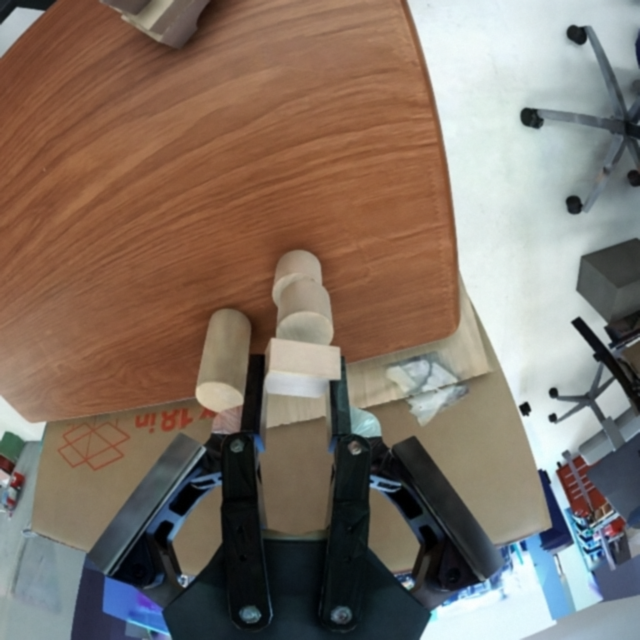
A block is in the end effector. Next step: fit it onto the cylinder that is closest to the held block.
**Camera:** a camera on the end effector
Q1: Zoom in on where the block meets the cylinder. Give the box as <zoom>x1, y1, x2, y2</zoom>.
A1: <zoom>230, 280, 390, 440</zoom>
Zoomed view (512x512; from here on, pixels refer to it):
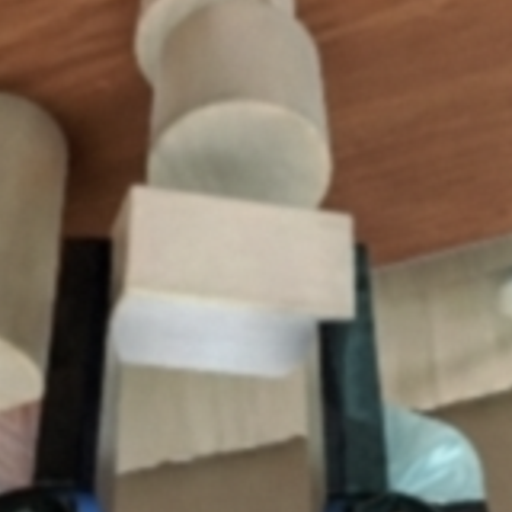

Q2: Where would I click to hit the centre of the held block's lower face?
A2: (216, 240)

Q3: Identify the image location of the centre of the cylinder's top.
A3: (239, 177)

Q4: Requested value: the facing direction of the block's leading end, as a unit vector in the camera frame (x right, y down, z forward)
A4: [-0.01, -0.87, 0.50]

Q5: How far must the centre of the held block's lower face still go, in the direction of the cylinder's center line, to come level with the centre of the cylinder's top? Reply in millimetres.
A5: 18.3 mm

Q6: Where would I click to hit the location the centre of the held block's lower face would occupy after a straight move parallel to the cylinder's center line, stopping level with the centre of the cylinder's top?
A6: (218, 157)

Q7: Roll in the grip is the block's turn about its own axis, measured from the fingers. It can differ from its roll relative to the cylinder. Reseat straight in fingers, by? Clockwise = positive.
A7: -15°

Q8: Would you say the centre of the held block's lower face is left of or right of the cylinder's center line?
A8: Left

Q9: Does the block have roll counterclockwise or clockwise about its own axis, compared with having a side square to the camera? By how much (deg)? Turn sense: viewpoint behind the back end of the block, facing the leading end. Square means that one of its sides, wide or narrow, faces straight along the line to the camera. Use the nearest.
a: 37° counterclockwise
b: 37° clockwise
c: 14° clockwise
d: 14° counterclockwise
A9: c

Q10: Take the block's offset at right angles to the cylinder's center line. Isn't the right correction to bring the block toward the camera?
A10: No

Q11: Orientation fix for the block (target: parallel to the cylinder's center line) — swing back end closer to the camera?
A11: Yes

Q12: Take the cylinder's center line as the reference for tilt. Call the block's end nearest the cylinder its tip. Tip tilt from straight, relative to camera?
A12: 23° toward the camera.
